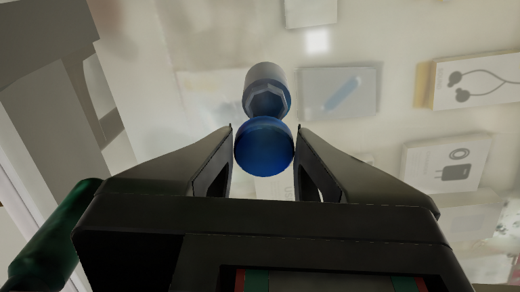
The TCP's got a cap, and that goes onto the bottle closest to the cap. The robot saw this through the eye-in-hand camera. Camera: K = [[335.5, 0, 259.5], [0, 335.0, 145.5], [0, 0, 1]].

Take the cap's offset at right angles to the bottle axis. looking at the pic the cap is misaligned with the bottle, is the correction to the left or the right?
to the right
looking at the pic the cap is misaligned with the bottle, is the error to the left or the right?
to the left
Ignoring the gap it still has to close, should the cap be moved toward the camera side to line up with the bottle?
Yes
